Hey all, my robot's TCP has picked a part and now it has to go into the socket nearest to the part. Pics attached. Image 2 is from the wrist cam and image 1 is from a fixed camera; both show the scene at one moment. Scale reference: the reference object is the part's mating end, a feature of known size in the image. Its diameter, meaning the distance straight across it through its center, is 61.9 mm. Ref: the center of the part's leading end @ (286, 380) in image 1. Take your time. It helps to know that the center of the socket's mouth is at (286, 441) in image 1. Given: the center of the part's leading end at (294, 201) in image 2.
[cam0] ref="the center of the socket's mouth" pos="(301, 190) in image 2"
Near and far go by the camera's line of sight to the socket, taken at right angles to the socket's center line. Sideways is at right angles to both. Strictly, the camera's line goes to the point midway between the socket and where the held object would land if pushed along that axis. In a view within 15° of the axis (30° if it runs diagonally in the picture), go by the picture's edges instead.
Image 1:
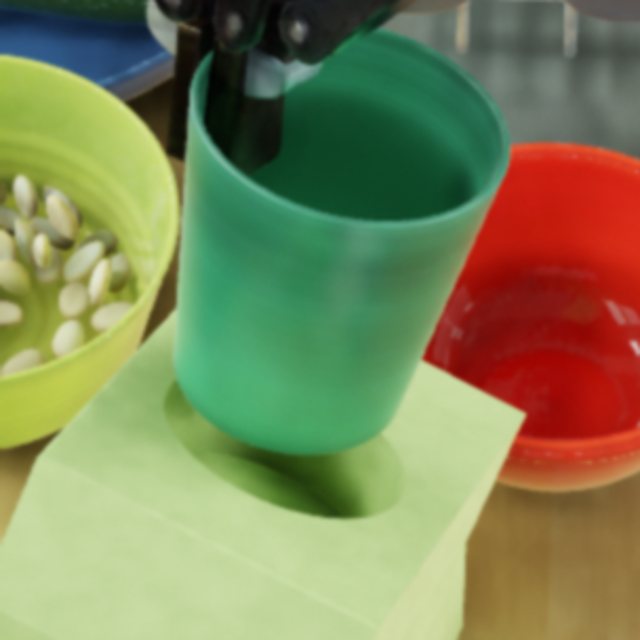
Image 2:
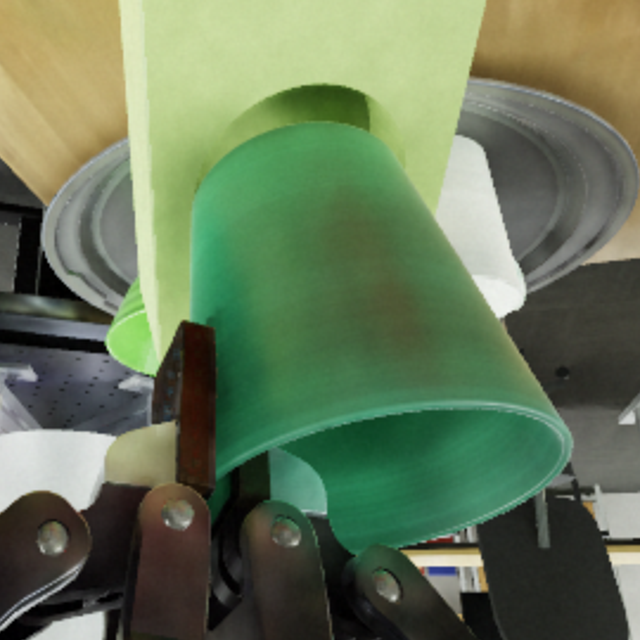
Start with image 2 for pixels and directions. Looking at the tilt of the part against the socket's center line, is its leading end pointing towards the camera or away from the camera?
towards

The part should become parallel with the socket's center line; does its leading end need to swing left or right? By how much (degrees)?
left, 12°

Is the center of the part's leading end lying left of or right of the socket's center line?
left

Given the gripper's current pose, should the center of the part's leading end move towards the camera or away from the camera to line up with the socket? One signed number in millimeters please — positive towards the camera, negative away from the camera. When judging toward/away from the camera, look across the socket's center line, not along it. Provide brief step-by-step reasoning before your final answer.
Image 2: leading end at (294, 201), socket at (301, 190)
Image 1: leading end at (286, 380), socket at (286, 441)
Let g be the gap along the axis, d the offset away from image 2's camera, and s the offset to the right in image 2
s ≈ -3.1 mm
In image 2 it looks 1.5 mm out along the axis: 0.59 g + 0.81 d + 0.01 s = 1.5
In image 1 it looks 13.7 mm out along the axis: 0.88 g - 0.44 d + 0.2 s = 13.7
Solving: g = 12.6 mm, d = -7.3 mm
=> -7.3

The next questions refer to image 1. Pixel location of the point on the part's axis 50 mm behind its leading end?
(325, 225)

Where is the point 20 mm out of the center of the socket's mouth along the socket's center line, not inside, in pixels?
(315, 374)

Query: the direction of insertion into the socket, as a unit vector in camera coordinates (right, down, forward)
[-0.41, 0.82, 0.40]

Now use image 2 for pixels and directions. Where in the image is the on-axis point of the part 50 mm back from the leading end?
(337, 359)

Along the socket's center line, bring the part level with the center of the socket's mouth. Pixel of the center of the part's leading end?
(280, 179)

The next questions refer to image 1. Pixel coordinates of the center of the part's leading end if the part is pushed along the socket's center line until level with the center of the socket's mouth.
(268, 422)
